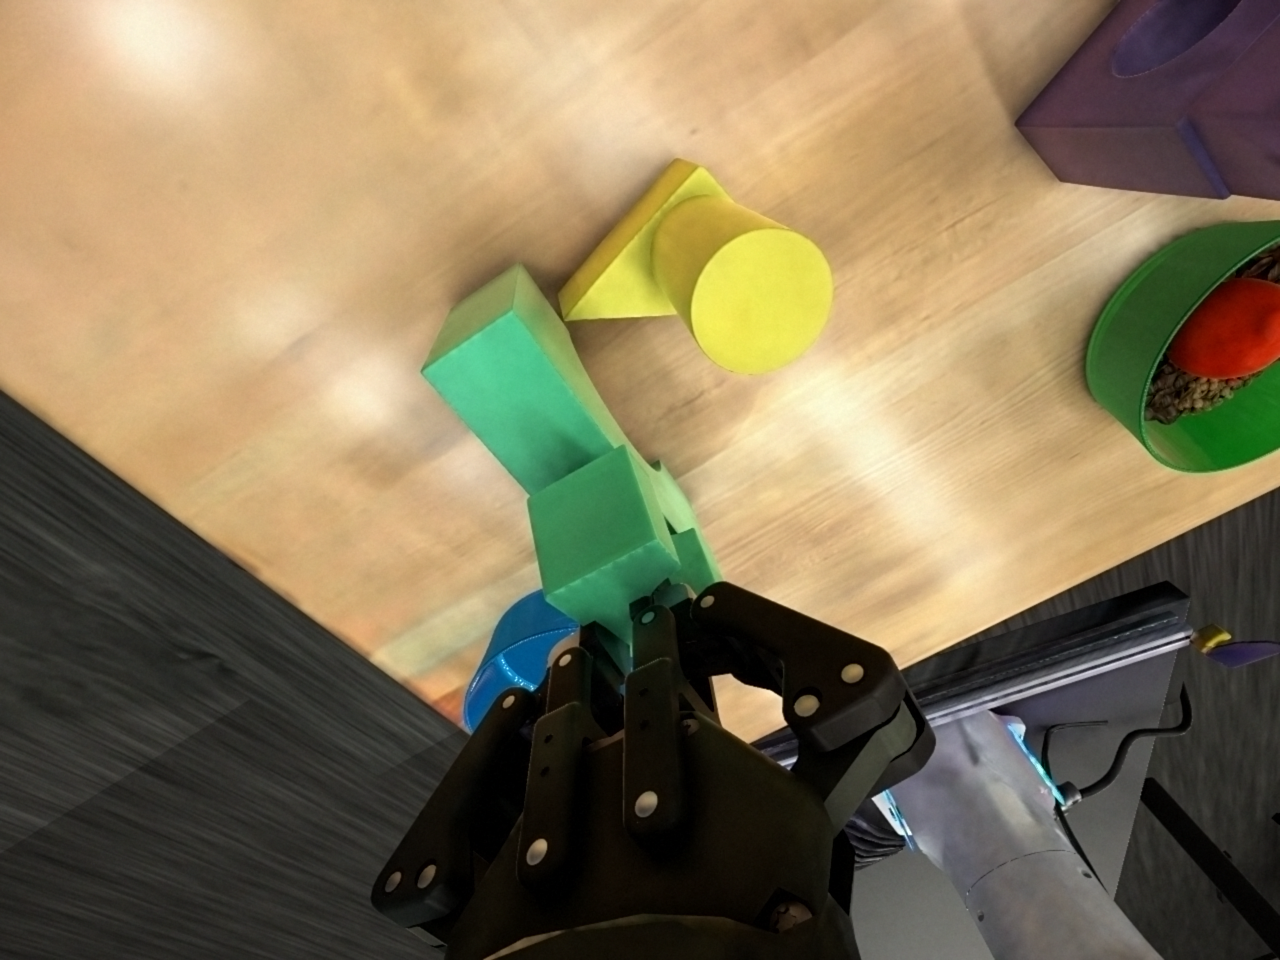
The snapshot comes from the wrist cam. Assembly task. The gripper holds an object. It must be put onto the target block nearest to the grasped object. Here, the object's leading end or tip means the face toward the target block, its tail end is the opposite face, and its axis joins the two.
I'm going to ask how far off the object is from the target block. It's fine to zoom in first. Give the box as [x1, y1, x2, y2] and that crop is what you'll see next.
[360, 180, 920, 740]
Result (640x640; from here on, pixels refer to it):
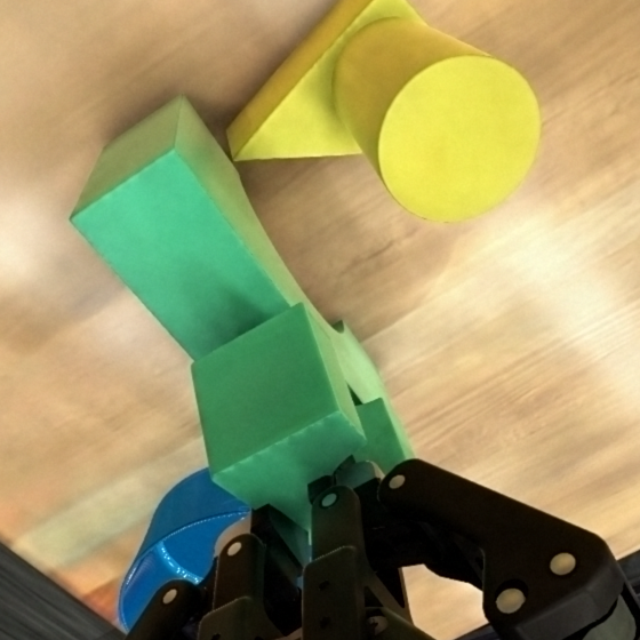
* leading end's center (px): x=305, y=395
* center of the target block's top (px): x=271, y=370
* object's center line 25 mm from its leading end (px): x=325, y=461
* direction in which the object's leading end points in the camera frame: [-0.25, -0.72, 0.65]
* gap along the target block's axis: 14 mm
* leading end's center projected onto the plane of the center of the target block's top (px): x=300, y=371
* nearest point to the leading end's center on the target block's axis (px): x=274, y=394
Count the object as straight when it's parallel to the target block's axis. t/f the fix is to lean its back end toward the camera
true
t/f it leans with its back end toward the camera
false
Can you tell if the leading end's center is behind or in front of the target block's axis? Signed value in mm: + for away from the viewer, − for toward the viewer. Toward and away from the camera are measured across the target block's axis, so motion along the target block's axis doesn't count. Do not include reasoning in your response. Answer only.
3
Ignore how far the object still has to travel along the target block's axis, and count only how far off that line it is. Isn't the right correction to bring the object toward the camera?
Yes
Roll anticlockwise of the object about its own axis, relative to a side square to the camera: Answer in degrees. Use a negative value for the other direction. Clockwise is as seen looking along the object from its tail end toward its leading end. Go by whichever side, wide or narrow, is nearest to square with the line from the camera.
18.1
